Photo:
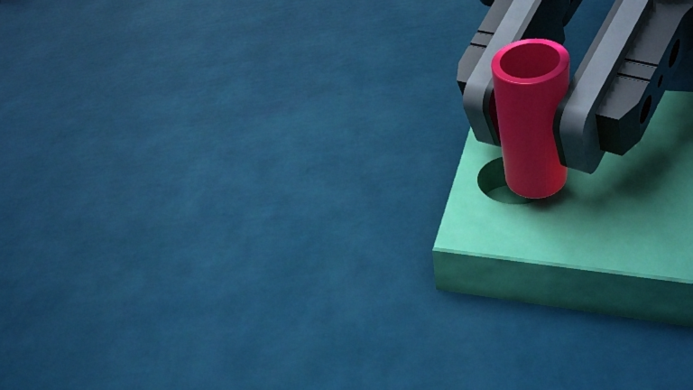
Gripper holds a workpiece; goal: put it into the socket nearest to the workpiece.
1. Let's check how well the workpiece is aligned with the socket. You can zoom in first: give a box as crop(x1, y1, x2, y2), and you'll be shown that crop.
crop(390, 10, 670, 290)
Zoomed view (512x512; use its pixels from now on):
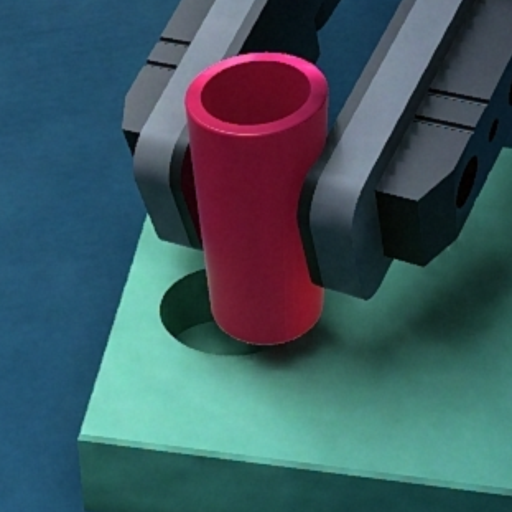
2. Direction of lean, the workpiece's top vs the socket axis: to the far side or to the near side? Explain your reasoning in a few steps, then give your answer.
Lower end at (266,309)
30 mm back along its center line: (257,130)
If it were straight, that would be at (275,117)
The difference has a component of 11.8 px to the near side
At about 4.61 px/mm, that's 11.8 / 4.61 = 2.6 mm
Its top leans asin(2.6 / 30) = 5° that way, so its lower end points to the far side
Answer: Near side
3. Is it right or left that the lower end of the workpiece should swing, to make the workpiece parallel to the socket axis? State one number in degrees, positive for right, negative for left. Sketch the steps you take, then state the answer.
Lower end at (266,309)
30 mm back along its center line: (257,130)
If it were straight, that would be at (275,117)
The difference has a component of 18.0 px left
At about 8.73 px/mm, that's 18.0 / 8.73 = 2.1 mm
Its top leans asin(2.1 / 30) = 4° that way, so its lower end points right
Answer: -4
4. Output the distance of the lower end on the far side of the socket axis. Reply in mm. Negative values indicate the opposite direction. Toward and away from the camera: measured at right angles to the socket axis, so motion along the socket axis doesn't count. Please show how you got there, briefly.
Lower end at (266,309), socket at (229,309)
Gap along the axis ≈ 4.4 mm
Pushed straight in, it lands at (265,333)
Its miss has a component of 23.4 px to the near side
Scale that way ≈ 4.75 px/mm
Offset = 23.4 / 4.75 = 4.9 mm
Answer: -4.9
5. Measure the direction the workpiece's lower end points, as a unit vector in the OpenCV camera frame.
[0.23, 0.69, 0.69]
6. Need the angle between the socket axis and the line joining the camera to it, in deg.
49
